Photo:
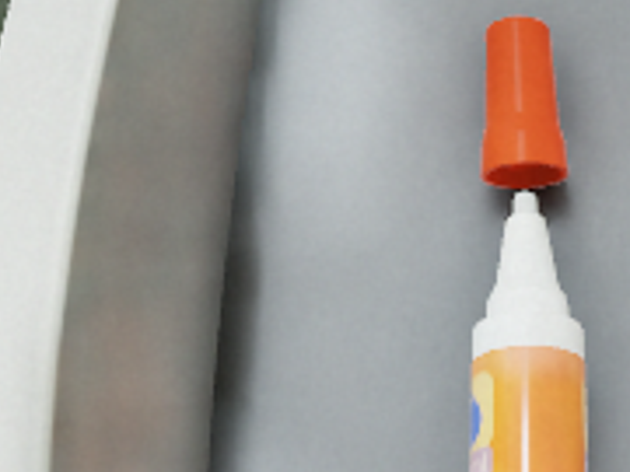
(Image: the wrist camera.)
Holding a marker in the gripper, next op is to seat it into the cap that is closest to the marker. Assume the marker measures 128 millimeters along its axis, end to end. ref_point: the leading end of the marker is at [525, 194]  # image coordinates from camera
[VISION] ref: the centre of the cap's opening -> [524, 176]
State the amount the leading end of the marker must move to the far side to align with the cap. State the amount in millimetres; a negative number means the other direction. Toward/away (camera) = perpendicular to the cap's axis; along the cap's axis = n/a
4.4
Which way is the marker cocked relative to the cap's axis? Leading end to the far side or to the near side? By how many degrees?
16.3° to the far side
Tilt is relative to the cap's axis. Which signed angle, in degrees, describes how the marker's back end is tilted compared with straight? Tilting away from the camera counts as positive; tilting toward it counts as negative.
-16.3°
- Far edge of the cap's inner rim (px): [525, 187]
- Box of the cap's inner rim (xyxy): [486, 164, 563, 187]
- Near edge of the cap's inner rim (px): [524, 164]
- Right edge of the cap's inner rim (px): [563, 174]
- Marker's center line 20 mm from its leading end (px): [527, 310]
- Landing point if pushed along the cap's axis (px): [524, 167]
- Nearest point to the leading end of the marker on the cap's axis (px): [525, 202]
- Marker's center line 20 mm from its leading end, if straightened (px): [529, 320]
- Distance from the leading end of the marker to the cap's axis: 4.4 mm
